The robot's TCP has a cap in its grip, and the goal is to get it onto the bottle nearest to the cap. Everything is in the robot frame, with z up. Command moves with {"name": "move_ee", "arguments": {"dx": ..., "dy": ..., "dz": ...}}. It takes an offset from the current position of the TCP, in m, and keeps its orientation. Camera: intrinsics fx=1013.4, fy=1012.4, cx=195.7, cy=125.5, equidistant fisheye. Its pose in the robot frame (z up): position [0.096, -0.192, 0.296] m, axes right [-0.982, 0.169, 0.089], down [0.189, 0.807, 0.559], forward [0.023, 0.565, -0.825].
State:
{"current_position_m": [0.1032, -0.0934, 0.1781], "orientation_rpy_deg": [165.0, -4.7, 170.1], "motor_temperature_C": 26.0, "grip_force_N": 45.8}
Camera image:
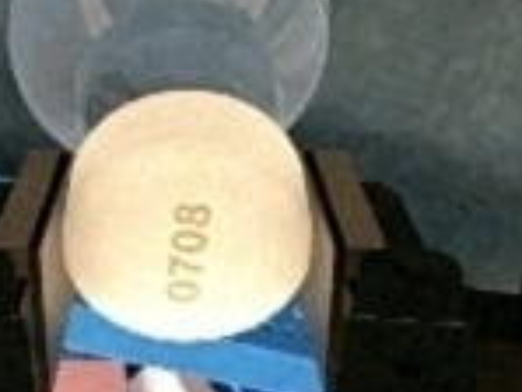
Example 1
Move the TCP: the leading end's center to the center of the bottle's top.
{"name": "move_ee", "arguments": {"dx": -0.0008, "dy": -0.0045, "dz": -0.0042}}
